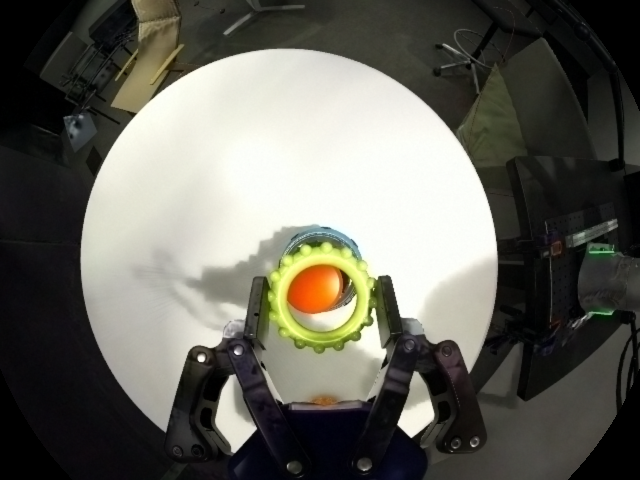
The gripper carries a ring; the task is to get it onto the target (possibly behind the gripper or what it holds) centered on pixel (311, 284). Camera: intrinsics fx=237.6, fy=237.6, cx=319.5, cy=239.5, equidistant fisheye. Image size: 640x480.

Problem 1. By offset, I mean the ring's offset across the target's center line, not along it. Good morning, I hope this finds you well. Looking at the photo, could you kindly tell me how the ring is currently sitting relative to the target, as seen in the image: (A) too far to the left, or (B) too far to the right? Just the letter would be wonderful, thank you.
B

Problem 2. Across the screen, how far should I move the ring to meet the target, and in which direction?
6.8 mm to the left

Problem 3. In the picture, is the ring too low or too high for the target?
It's too low in the picture.

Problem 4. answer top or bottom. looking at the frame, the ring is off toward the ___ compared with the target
bottom

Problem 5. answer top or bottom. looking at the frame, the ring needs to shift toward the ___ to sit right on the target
top

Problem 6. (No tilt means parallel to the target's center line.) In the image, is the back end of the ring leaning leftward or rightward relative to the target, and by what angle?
Rightward, 5°

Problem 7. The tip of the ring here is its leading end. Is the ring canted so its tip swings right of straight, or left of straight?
Left
